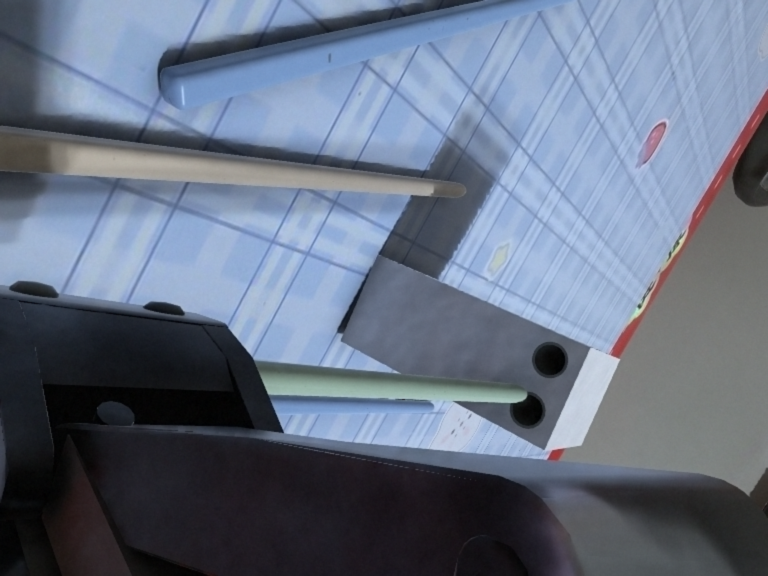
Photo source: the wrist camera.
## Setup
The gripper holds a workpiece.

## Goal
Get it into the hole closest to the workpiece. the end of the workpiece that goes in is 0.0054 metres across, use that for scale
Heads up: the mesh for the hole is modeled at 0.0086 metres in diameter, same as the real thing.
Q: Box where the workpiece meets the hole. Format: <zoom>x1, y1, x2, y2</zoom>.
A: <zoom>470, 340, 570, 440</zoom>
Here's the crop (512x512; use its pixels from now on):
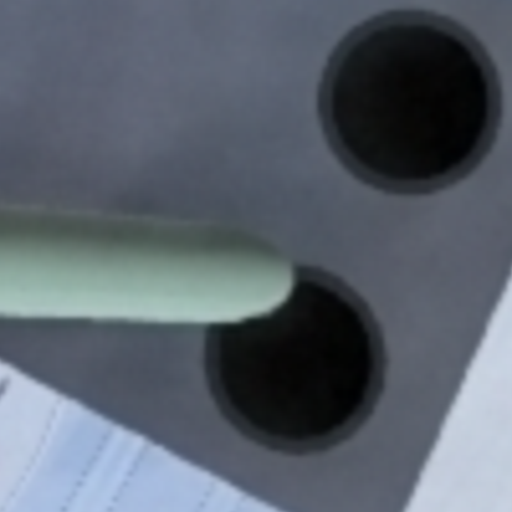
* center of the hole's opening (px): [293, 359]
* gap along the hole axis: 2.0 mm

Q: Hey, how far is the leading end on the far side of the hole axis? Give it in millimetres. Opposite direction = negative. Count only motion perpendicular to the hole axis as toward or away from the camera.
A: 0.1
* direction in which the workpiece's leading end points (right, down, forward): [0.72, 0.14, 0.68]
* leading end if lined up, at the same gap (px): [283, 358]
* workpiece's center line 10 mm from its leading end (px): [174, 270]
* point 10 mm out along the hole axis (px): [237, 357]

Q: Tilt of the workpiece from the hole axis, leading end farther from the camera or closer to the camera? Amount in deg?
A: 17.7 degrees closer

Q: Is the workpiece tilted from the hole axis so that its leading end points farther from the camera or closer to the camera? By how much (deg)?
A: 17.7 degrees closer
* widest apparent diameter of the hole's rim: 161 px
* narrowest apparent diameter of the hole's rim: 152 px
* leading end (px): [283, 276]
